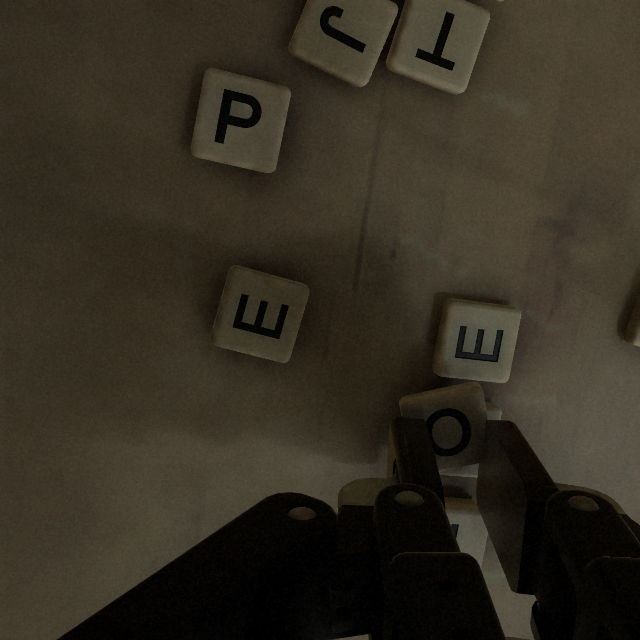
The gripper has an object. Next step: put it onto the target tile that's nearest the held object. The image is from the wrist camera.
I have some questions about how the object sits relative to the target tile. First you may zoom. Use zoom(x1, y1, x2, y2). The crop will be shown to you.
zoom(310, 300, 560, 550)
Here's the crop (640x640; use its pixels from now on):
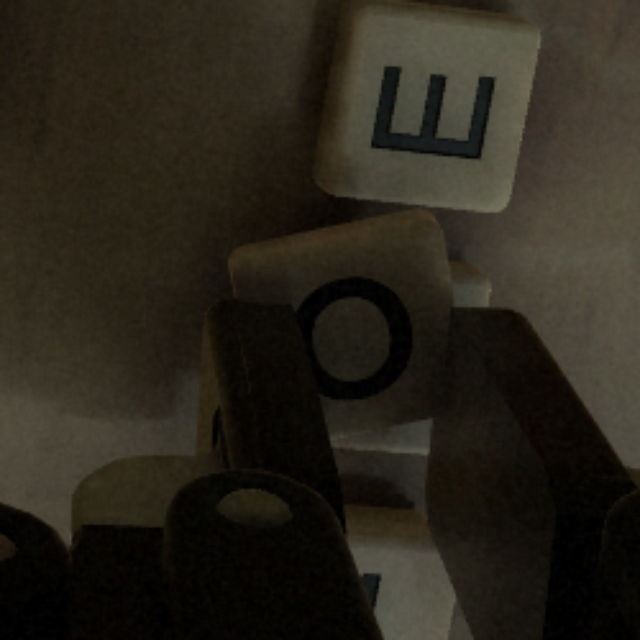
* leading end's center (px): (345, 321)
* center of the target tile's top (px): (387, 361)
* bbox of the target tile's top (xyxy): [277, 256, 498, 461]
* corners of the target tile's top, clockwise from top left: (310, 256), (498, 275), (462, 461), (277, 447)
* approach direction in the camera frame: [-0.16, -0.18, 0.97]
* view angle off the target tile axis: 28°
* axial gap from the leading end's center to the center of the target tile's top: 7.1 mm
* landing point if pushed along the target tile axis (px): (320, 297)

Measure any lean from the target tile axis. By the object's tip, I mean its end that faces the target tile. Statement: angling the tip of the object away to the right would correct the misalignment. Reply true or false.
false

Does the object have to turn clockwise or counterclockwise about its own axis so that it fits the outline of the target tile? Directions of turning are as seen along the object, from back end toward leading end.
clockwise

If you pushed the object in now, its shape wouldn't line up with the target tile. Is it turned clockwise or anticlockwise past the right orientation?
It's turned anticlockwise past it.

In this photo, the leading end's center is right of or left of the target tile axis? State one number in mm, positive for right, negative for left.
-6.9

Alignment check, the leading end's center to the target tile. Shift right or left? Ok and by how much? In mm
right, 6.9 mm

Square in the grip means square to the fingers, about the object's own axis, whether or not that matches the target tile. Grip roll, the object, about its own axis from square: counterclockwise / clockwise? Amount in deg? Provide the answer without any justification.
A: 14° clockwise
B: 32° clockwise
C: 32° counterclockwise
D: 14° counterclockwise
D

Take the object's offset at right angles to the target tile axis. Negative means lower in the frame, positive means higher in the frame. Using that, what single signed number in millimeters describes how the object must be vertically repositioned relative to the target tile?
-6.8 mm

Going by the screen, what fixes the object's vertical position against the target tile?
Bring it lower
